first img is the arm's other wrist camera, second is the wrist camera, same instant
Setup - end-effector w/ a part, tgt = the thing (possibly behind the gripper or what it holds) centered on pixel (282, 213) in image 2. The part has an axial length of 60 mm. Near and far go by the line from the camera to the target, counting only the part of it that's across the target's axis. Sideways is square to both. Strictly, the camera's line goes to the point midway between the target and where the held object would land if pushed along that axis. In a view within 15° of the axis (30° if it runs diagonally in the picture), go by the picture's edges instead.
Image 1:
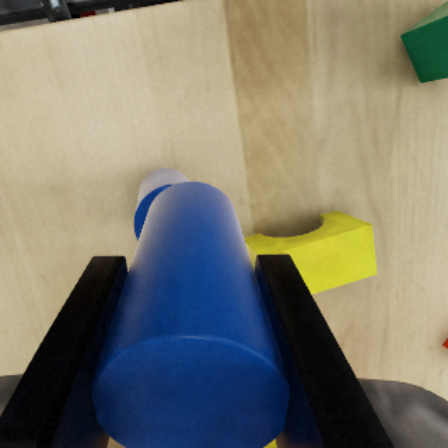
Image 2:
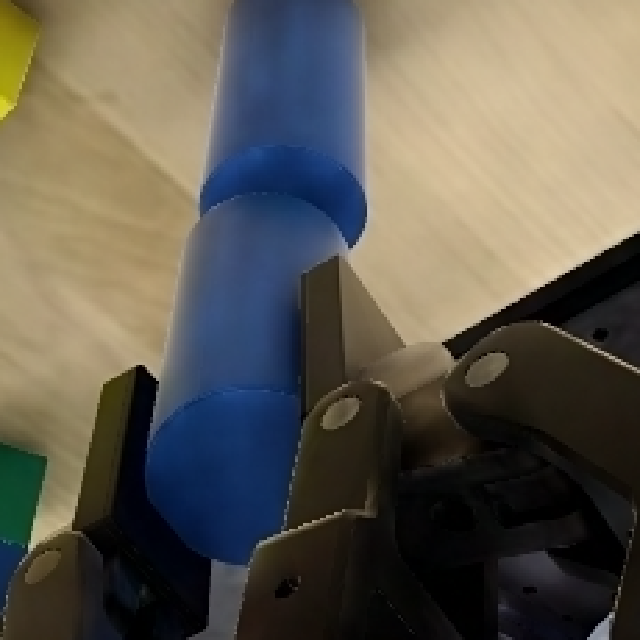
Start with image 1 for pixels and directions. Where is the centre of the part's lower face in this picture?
[191, 223]

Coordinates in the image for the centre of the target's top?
[175, 224]

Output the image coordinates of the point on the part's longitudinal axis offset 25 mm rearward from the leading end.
[191, 268]

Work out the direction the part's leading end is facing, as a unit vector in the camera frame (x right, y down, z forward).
[0.03, -0.41, 0.91]

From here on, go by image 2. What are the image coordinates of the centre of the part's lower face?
[265, 268]

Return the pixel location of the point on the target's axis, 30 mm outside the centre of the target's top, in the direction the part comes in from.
[275, 334]

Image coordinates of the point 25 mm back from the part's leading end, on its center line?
[261, 344]

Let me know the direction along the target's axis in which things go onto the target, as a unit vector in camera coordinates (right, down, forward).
[0.04, -0.62, 0.78]

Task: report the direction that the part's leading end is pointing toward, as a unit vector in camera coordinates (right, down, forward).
[0.02, -0.42, 0.91]

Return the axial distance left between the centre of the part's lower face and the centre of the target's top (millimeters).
8.9

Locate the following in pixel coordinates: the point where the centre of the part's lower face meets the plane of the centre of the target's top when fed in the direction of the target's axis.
[268, 235]

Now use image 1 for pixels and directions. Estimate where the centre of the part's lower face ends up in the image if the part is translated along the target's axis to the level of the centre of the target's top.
[188, 216]

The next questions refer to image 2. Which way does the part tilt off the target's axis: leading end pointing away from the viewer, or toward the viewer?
Away

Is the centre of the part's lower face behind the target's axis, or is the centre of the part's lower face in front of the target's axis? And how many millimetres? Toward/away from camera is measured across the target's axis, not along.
5.2 mm behind

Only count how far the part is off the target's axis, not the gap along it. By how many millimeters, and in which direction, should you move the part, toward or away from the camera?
5.2 mm toward the camera

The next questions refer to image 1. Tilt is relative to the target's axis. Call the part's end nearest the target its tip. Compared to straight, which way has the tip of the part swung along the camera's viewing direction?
Toward the camera

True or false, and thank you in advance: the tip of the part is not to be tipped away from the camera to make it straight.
False
